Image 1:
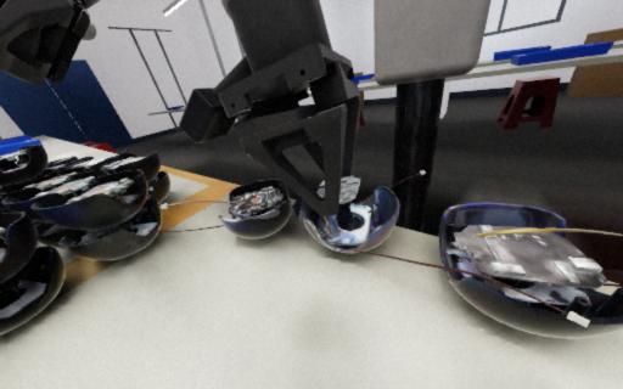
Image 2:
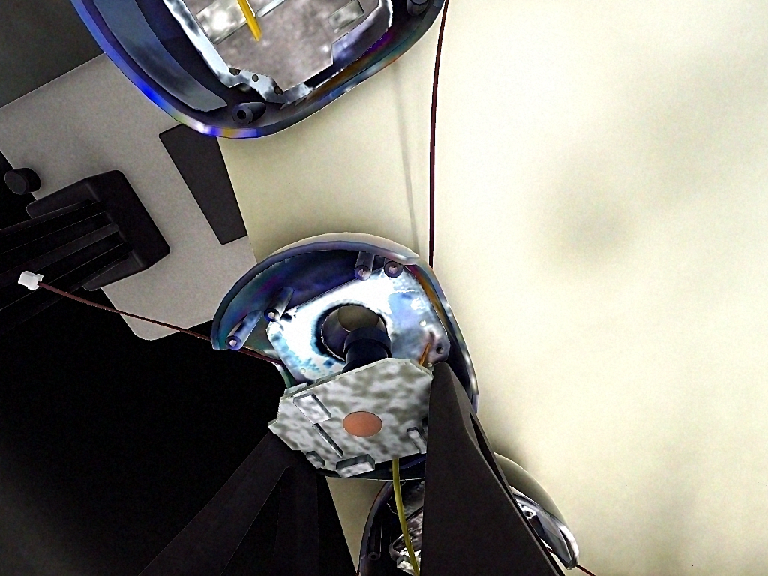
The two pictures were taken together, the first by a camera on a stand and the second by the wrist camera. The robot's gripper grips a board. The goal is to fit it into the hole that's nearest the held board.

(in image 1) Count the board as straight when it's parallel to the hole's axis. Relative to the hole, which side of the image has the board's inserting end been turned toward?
Right
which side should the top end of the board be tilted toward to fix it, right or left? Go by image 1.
right
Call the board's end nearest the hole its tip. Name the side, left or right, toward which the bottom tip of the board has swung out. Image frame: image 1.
right
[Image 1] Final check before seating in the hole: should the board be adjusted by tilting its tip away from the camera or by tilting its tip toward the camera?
It should be adjusted by tilting its tip 5° away from the camera.
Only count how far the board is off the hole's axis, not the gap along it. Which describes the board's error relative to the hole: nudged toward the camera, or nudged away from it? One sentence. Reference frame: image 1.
It's nudged toward the camera.
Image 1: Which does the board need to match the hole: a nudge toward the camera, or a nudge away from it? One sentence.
It needs a nudge away from the camera.
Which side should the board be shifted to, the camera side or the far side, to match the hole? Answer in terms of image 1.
The far side, 4.1 mm.
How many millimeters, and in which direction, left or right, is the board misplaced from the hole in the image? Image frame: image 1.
3.5 mm, left
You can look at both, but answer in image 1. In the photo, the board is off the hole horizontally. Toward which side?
The left side
